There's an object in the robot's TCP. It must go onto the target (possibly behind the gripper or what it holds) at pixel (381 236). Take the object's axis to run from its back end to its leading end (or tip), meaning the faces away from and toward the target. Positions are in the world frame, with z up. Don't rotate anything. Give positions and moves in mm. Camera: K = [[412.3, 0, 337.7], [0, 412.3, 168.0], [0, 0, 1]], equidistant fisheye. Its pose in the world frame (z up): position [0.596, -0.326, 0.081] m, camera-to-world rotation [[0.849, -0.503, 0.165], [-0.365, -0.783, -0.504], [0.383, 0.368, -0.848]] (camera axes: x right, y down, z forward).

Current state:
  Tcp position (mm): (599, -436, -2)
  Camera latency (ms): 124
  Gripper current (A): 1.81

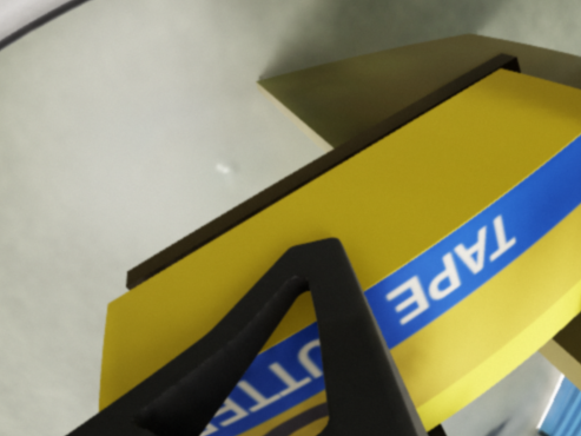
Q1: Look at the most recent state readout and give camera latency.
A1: 124 ms
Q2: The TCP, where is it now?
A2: (599, -436, -2)
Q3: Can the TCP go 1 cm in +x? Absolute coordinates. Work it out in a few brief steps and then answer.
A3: Now at (599, -436, -2)
Move by (10, 0, 0)
x: 599 + 10 = 609
y: -436 + 0 = -436
z: -2 + 0 = -2
Final answer: (609, -436, -2)
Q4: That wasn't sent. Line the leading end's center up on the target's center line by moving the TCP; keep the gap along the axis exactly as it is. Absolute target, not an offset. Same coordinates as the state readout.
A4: (614, -440, -2)
